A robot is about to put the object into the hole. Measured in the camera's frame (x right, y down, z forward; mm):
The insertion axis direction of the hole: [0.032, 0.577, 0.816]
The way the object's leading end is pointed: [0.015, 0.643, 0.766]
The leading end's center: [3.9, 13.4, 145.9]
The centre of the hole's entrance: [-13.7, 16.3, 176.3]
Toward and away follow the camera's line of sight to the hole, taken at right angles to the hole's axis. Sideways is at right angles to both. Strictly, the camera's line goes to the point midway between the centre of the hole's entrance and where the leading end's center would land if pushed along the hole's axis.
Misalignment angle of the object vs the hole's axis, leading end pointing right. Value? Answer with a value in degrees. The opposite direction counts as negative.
-1.5
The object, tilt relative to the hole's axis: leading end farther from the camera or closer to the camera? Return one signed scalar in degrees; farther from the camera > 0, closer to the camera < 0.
-4.6
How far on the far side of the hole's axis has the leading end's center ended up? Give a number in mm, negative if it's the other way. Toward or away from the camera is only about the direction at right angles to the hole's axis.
-17
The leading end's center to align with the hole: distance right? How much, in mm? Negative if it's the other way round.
-17
